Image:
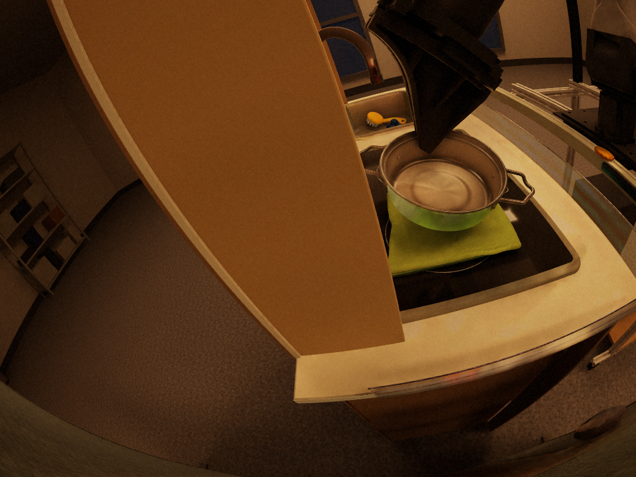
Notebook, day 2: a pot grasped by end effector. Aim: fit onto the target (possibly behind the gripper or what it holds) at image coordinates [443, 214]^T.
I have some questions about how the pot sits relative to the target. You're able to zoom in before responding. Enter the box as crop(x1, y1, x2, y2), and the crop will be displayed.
crop(320, 80, 590, 350)
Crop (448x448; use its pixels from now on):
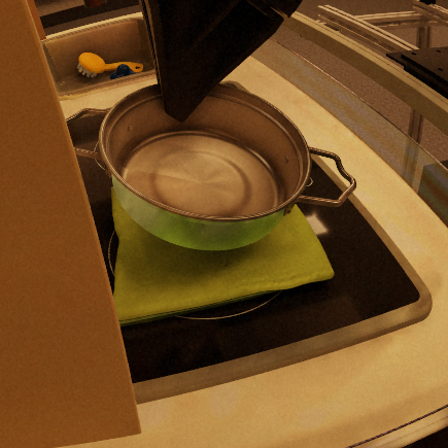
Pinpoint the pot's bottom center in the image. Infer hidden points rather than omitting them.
(200, 184)
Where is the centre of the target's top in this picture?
(204, 223)
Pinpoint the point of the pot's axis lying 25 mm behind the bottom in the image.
(205, 145)
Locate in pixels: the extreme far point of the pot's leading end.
(197, 133)
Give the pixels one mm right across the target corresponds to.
1.9
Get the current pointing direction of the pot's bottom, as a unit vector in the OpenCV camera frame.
[0.21, 0.60, 0.77]
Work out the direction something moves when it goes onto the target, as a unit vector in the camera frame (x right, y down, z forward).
[0.33, 0.71, 0.62]
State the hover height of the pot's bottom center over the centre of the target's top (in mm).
23.6 mm
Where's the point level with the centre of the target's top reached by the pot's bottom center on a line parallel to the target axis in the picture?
(203, 221)
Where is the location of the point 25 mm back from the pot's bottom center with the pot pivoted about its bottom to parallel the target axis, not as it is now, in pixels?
(196, 140)
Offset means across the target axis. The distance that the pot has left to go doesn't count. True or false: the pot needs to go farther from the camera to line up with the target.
False
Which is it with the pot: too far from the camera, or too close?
Too far from the camera, 1.4 mm.
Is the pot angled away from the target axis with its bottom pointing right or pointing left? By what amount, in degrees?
left, 10°
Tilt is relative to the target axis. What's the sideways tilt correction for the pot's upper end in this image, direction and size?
Left, 10°
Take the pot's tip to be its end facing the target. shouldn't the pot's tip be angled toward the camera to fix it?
yes
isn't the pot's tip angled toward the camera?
no
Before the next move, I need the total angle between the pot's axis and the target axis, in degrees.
13°
